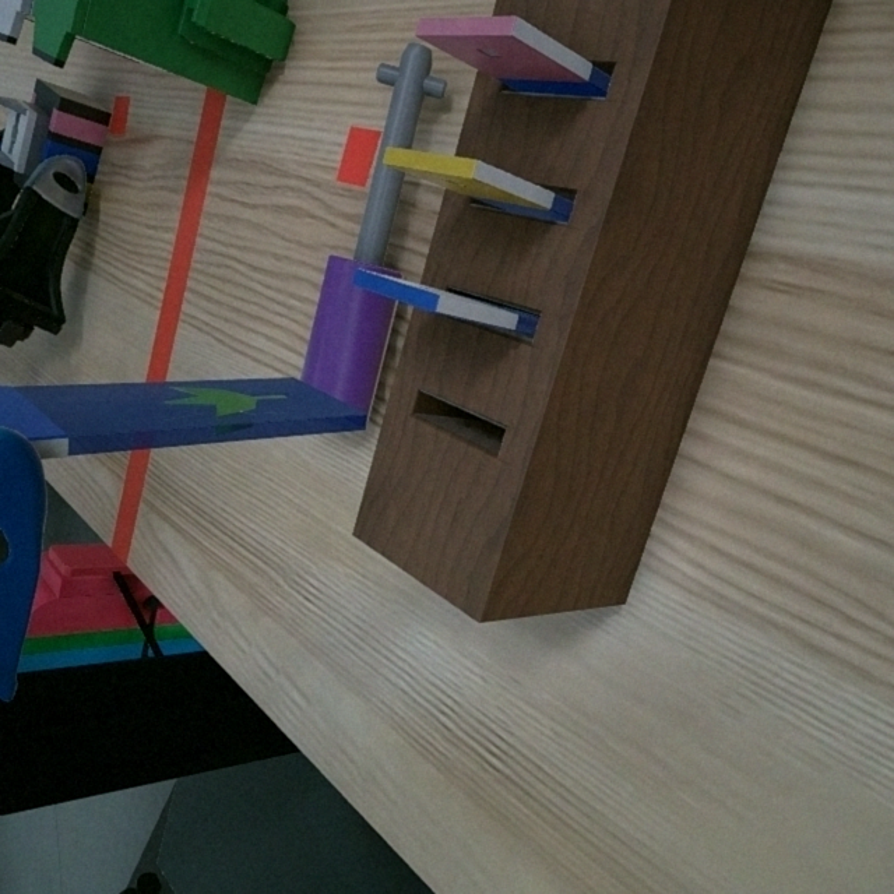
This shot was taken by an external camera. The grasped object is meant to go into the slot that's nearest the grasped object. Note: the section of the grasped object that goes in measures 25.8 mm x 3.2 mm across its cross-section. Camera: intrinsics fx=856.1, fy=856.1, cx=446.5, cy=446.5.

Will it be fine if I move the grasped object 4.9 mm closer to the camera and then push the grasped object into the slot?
Not yet. Tilt the grasped object's back end 8 deg up in the image, pivoting on its leading end. Then make that move, and slide it straight in.
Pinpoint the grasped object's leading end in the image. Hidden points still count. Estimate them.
(328, 402)
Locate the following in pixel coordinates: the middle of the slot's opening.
(454, 420)
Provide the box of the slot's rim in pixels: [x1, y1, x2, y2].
[409, 387, 505, 456]
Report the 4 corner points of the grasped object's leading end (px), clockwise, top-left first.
(293, 376), (368, 414), (366, 430), (291, 391)
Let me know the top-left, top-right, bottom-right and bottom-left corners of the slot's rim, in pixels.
(416, 387), (505, 426), (496, 456), (409, 414)
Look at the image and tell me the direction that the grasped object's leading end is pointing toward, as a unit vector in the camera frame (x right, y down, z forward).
[0.73, -0.08, 0.68]
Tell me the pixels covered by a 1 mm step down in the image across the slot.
4.6
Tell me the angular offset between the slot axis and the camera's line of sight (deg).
45 deg
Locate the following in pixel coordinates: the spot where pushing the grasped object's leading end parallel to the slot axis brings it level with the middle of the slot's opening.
(439, 415)
